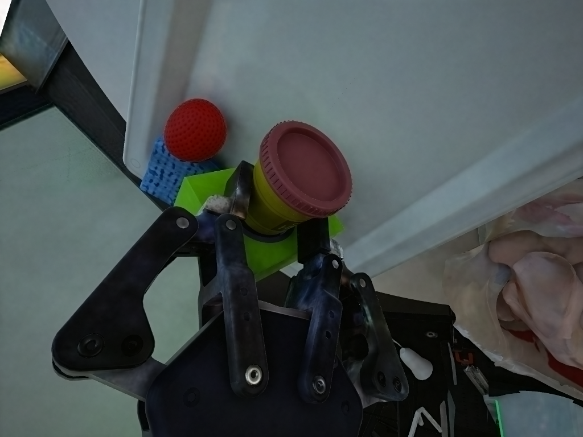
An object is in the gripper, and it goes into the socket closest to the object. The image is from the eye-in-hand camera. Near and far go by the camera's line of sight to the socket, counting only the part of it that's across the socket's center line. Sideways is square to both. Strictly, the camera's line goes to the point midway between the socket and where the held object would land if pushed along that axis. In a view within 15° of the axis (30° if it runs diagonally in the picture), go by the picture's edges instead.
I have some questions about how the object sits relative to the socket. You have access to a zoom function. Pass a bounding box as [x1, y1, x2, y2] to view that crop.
[200, 120, 380, 300]
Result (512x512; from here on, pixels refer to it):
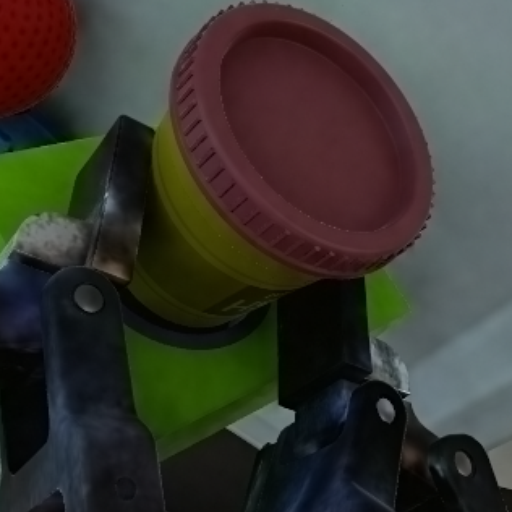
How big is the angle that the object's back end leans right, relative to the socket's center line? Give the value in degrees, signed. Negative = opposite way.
5
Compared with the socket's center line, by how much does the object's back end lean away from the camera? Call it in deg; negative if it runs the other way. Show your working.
If it were straight, the object would be seen about 42° from end-on
It's seen about 40° from end-on
Its back end leans 42 - 40 = 2° towards the camera, so its leading end points away from the camera
Answer: -2
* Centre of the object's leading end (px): [185, 249]
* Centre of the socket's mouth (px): [177, 247]
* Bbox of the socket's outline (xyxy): [84, 168, 261, 333]
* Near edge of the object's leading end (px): [140, 304]
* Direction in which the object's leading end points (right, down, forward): [-0.54, 0.40, 0.74]
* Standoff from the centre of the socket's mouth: 2.9 mm
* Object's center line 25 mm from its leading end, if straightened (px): [239, 183]
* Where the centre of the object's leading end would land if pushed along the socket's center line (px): [179, 256]
